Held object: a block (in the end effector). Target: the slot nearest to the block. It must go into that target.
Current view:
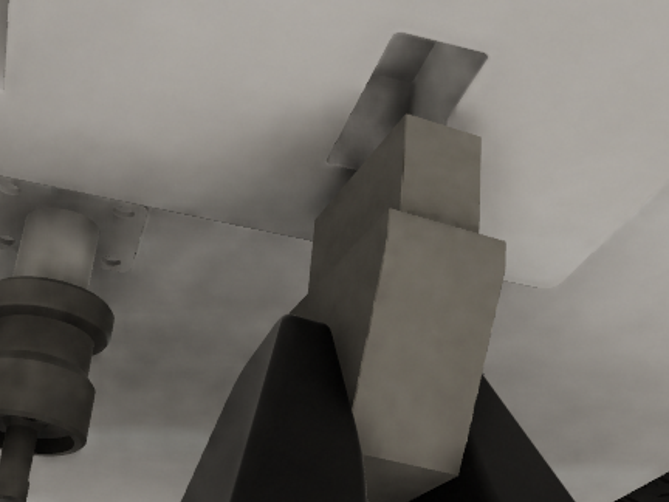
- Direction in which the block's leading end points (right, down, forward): [0.09, -0.88, 0.46]

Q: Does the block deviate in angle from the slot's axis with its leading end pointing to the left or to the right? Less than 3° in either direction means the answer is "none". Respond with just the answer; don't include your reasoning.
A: none

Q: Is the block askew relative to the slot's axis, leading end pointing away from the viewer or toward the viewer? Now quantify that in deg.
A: 1° away

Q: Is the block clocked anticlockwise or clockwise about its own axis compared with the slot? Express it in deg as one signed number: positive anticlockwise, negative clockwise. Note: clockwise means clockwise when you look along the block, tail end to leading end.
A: -7

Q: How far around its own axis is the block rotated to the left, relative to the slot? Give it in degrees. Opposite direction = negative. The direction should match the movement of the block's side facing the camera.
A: -7
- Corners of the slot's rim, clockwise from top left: (394,32), (490,55), (406,181), (324,163)
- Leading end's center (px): (392,181)

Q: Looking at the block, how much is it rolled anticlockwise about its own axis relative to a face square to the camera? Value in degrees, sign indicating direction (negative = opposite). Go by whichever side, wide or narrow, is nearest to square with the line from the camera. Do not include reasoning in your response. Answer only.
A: -24

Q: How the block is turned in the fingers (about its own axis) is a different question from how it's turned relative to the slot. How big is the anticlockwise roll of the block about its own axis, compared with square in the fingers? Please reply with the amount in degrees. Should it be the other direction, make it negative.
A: +1

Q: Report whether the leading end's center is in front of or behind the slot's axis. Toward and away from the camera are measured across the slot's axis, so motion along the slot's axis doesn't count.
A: Behind

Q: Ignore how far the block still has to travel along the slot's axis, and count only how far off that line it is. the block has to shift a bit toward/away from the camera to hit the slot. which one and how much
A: toward, 3.4 mm
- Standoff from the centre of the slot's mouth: 4.4 mm
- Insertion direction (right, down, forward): [0.10, -0.89, 0.46]
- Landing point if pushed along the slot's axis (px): (395,137)
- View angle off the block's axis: 58°
